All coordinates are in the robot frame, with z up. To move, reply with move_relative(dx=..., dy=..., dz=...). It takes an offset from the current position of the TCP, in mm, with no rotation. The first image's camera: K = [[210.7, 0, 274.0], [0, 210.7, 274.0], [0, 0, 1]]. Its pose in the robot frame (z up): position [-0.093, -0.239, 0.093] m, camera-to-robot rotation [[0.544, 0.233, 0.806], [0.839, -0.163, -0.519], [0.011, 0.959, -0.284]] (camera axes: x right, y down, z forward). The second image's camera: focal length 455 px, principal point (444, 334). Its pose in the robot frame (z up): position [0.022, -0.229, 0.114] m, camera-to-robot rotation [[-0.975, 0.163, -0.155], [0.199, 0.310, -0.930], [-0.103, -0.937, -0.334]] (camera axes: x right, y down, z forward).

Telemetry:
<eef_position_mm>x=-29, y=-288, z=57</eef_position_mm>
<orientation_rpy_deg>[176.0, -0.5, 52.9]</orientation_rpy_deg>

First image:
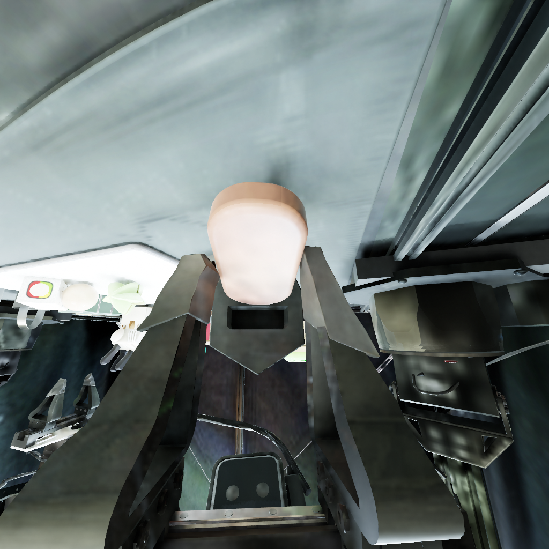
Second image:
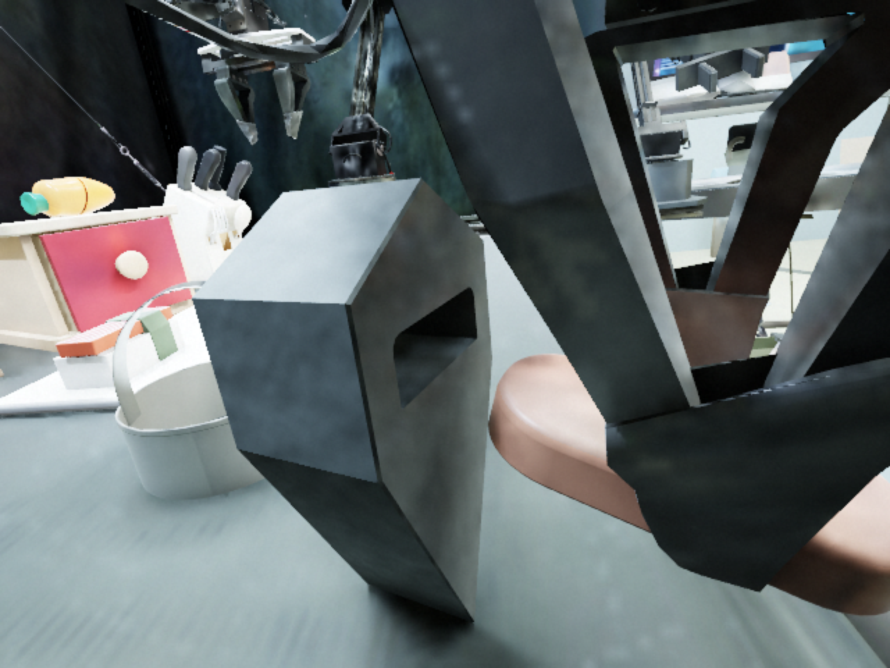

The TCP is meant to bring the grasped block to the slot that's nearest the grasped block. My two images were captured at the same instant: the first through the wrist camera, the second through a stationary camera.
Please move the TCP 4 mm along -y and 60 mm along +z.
move_relative(dx=0, dy=-4, dz=60)

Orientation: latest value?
[176.0, -0.5, 52.9]

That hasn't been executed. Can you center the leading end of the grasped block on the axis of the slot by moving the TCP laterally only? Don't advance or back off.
move_relative(dx=0, dy=0, dz=10)
